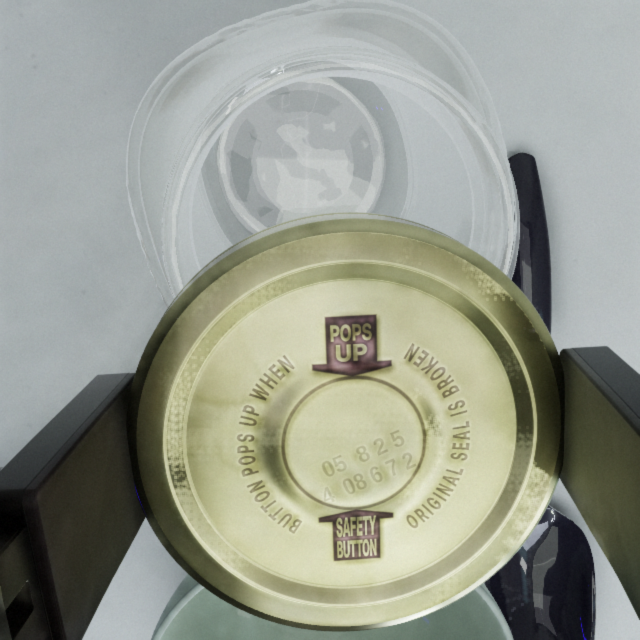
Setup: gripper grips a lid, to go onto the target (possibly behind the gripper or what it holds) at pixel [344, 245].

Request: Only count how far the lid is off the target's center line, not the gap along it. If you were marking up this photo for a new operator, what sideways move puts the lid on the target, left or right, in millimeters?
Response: Right, 8.3 mm

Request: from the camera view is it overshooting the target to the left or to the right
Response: to the left

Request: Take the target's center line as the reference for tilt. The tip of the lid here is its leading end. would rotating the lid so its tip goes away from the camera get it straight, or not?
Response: no

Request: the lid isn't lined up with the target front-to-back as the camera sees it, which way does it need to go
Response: forward, toward the camera

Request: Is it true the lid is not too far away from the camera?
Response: No

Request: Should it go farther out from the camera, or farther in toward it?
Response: Farther in toward the camera, 25.6 mm.
